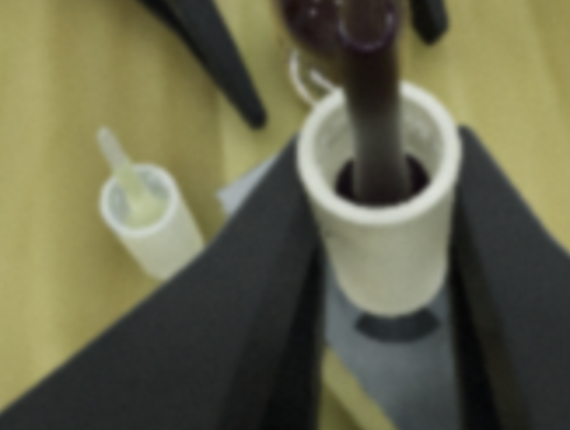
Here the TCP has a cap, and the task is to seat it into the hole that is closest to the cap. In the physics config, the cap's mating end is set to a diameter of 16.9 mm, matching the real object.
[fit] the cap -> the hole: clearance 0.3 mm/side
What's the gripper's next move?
Shift the cap 0.7 mm right and 1.8 mm to the near side. Then push it straight in.

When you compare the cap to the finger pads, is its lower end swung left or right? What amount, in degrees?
1° right

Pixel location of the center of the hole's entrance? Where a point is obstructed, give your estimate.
[396, 288]

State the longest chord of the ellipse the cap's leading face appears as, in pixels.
111

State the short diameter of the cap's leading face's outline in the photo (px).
102

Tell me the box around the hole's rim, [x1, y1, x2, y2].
[337, 234, 455, 343]

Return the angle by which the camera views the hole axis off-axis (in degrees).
17

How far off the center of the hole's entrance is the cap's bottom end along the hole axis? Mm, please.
6.0 mm

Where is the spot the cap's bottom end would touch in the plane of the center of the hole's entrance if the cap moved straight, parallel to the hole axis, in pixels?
[391, 277]
